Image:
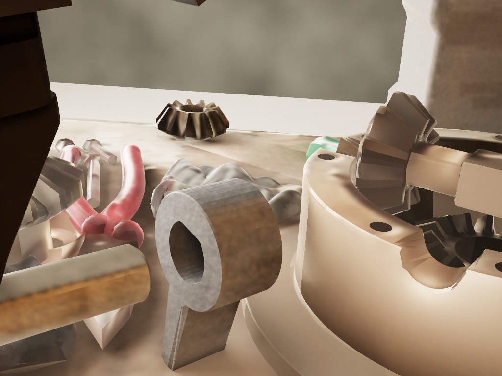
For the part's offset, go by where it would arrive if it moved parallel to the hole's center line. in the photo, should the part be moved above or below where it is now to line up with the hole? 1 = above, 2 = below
1
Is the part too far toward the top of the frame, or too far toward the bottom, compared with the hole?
Too far toward the bottom
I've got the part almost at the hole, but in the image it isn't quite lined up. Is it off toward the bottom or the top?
bottom
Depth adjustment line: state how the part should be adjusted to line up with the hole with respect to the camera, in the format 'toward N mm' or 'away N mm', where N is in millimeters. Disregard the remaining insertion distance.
toward 1.8 mm
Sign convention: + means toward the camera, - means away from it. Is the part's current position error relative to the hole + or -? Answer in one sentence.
The error is -.
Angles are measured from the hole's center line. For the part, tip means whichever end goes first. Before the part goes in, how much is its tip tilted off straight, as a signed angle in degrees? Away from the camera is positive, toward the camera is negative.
+3°
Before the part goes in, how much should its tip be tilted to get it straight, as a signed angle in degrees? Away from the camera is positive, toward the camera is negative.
-3°
